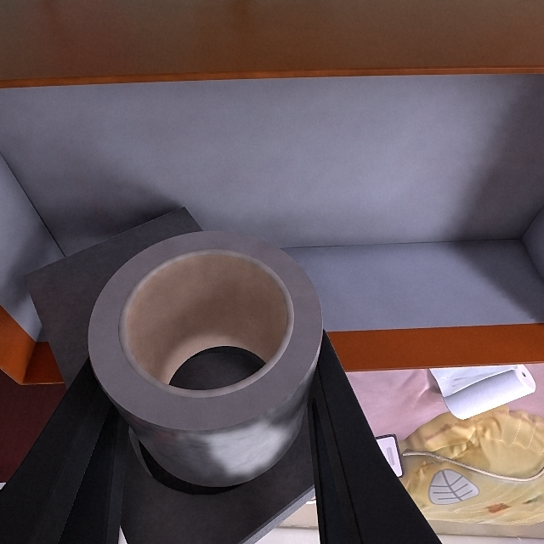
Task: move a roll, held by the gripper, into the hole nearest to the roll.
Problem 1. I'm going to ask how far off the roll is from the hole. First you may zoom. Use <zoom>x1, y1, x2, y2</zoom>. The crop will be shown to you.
<zoom>60, 224, 380, 544</zoom>
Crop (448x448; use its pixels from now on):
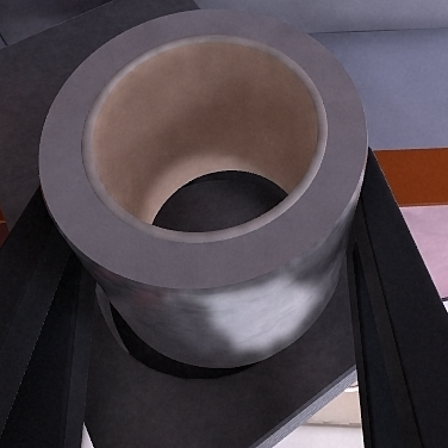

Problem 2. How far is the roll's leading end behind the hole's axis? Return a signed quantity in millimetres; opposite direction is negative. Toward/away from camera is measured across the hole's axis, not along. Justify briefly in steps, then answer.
Leading end at (227, 242), hole at (209, 254)
Gap along the axis ≈ 21.0 mm
Pushed straight in, it lands at (235, 276)
Its miss has a component of 29.2 px toward the viewer
Scale that way ≈ 4.28 px/mm
Offset = 29.2 / 4.28 = 6.8 mm
=> -6.8

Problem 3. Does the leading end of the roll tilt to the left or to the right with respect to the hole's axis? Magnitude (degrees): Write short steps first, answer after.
Leading end at (227, 242)
30 mm back along its center line: (214, 168)
If it were straight, that would be at (210, 170)
The difference has a component of 3.8 px to the right
At about 6.47 px/mm, that's 3.8 / 6.47 = 0.6 mm
Its rear end leans asin(0.6 / 30) = 1° that way, so its leading end points to the left
=> 1 deg left

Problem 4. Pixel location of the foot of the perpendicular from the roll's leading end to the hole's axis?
(198, 217)

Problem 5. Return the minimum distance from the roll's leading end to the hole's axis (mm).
8.1
